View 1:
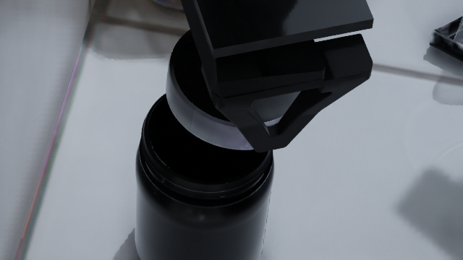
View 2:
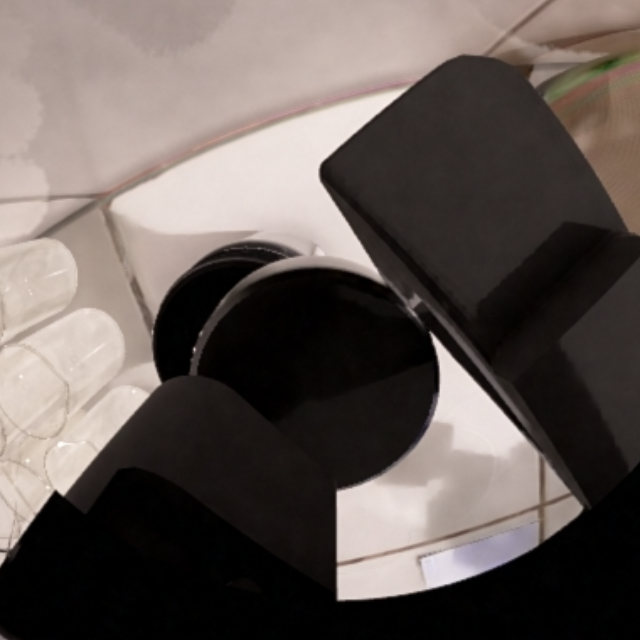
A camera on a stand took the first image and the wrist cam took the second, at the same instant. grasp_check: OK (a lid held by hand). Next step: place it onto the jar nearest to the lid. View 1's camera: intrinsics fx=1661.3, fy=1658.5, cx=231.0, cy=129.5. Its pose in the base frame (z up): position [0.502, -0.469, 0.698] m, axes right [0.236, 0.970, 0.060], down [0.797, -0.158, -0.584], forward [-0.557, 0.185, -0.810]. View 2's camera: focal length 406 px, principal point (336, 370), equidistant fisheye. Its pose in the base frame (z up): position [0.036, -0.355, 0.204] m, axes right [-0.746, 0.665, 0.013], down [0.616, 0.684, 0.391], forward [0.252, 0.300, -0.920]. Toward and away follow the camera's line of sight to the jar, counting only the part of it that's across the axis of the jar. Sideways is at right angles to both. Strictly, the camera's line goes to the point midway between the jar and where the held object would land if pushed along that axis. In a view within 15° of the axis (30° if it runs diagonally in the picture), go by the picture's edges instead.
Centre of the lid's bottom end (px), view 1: (236, 93)
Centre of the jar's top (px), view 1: (207, 131)
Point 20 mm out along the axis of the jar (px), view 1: (210, 105)
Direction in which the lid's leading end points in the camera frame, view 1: [-0.12, 0.60, 0.79]
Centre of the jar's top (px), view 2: (238, 356)
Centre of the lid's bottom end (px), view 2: (314, 369)
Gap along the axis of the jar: 4.4 mm
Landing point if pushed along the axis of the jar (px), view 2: (315, 364)
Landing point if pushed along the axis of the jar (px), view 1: (236, 99)
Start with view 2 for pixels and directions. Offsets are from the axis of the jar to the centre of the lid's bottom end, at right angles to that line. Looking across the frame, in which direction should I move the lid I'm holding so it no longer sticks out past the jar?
To the left.
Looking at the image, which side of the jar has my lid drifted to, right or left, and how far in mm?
Right, 22.1 mm
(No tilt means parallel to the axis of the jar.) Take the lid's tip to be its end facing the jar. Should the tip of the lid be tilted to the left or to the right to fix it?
The tip should be tilted to the right.
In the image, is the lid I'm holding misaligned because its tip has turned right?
No
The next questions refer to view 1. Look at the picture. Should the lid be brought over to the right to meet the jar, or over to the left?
left
